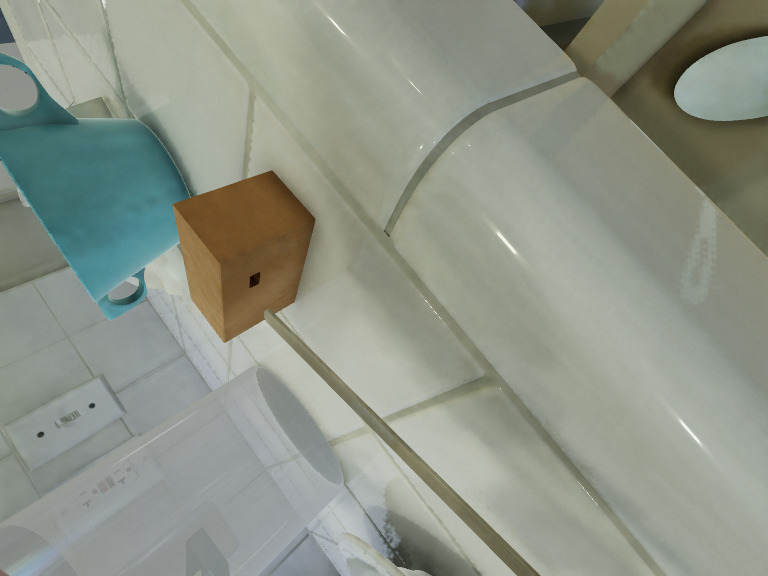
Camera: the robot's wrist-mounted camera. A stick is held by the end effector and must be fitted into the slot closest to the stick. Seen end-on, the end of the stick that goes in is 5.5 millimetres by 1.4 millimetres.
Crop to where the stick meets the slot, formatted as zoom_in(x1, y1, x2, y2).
zoom_in(140, 170, 370, 400)
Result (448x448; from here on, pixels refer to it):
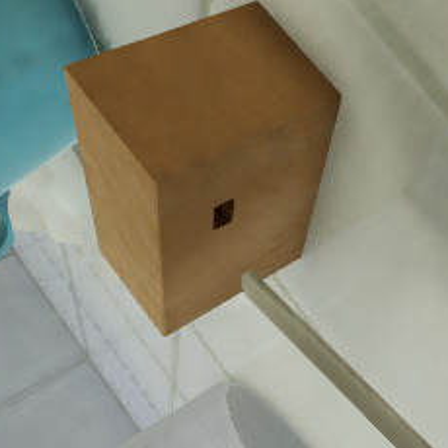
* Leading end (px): [245, 279]
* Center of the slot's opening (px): [223, 214]
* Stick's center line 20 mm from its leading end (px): [331, 364]
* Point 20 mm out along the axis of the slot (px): [292, 299]
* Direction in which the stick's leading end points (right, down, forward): [-0.72, -0.58, 0.38]
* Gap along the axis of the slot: 17.6 mm
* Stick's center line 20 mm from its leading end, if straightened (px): [326, 381]
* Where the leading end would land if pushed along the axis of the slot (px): [178, 195]

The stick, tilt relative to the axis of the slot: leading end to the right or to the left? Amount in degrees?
Left, 6°

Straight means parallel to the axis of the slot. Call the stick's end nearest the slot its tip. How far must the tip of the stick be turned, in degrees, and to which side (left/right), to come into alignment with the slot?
6 degrees, right

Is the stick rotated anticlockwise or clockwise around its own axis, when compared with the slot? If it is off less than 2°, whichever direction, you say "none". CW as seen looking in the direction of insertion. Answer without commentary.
Clockwise

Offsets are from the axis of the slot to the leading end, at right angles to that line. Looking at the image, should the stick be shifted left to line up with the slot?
No

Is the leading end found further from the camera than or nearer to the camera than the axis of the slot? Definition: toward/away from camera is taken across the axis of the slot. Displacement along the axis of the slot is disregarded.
Nearer

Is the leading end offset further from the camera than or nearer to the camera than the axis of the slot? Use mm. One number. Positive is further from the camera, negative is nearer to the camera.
-15.2

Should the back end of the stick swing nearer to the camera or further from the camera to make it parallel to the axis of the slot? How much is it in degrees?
Further, 12°
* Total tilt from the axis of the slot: 13°
